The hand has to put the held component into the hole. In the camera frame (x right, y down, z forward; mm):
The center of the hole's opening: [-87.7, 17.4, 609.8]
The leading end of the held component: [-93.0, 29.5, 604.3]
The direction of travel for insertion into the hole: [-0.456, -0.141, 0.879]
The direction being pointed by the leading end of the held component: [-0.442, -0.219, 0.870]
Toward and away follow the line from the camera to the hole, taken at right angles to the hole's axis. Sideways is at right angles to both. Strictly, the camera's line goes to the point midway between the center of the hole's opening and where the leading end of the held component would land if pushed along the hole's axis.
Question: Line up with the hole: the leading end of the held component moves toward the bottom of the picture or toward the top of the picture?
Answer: Up
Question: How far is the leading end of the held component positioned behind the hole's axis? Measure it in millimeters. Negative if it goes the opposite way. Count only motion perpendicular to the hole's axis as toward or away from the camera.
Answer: -1
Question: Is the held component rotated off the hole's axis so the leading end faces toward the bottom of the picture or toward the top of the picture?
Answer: Up
